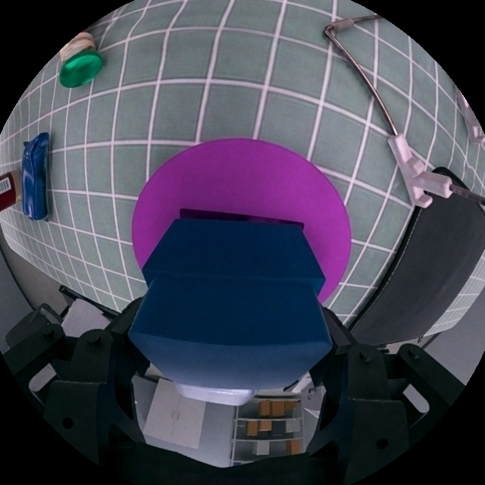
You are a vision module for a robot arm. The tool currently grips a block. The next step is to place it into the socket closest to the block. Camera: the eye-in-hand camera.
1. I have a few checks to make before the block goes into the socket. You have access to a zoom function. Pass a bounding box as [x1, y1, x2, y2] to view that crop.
[70, 150, 350, 430]
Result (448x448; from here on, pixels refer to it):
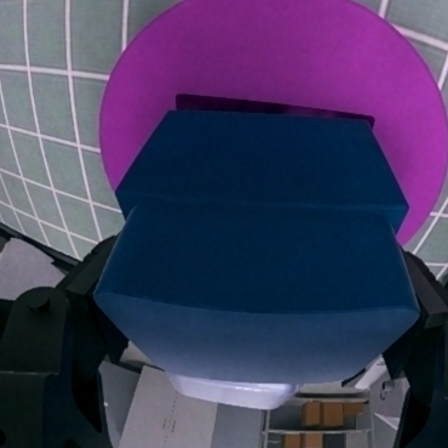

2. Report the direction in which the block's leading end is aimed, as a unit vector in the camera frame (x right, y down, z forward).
[0.01, -0.55, 0.84]

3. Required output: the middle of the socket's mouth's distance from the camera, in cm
11.0 cm

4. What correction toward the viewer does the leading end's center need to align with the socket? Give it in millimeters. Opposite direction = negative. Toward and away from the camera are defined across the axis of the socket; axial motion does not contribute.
-1.0

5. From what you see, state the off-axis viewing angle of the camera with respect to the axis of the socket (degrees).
37°

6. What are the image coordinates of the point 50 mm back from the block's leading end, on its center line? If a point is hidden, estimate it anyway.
x=256, y=325

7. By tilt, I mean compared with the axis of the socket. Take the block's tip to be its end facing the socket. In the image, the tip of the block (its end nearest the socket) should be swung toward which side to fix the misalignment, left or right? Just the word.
right

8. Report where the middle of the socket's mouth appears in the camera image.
x=266, y=187

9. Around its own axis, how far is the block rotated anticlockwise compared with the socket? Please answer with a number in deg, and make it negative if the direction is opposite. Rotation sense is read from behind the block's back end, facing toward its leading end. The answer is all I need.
2

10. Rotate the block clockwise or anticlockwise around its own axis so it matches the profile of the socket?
Clockwise

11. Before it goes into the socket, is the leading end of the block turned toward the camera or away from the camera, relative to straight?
toward

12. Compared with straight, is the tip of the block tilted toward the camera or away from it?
The tip is tilted 4° toward the camera.

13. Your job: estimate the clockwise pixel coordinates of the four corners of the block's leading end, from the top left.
x=166, y=109, x=369, y=119, x=333, y=247, x=190, y=240

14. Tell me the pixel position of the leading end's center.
x=263, y=192

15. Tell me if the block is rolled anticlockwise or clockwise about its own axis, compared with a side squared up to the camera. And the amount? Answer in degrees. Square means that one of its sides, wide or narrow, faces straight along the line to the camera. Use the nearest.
Anticlockwise, 1°
